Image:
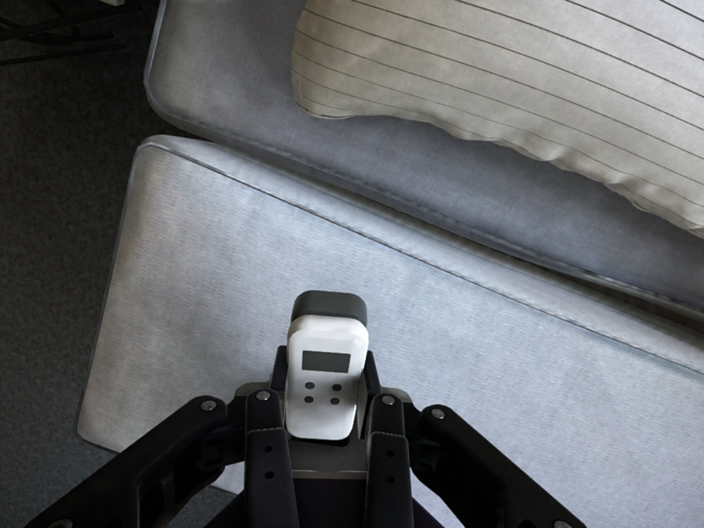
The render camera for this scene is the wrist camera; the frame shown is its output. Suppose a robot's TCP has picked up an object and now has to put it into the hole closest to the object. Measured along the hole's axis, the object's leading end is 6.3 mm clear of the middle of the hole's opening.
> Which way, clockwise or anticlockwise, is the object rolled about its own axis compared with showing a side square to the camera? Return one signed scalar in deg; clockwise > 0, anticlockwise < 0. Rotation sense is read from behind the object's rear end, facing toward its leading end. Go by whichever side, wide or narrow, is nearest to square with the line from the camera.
-1

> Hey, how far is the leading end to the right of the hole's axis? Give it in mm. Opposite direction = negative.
-0.5

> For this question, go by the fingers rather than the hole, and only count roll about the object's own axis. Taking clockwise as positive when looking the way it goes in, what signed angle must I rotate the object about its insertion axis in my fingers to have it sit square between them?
-3°

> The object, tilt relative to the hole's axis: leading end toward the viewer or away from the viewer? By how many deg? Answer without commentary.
Away, 6°

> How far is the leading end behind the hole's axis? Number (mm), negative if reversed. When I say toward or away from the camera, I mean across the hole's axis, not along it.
-3.1

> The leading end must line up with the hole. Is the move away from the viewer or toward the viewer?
Away

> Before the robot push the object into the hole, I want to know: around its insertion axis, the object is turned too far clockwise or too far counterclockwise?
Too far counterclockwise
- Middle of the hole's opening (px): [320, 421]
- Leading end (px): [319, 418]
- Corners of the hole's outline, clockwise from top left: [294, 397], [352, 405], [349, 447], [283, 439]
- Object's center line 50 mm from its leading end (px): [325, 355]
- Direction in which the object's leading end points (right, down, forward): [-0.11, 0.82, 0.55]
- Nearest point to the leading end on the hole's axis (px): [321, 413]
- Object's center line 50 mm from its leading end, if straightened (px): [326, 347]
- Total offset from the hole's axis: 3.1 mm
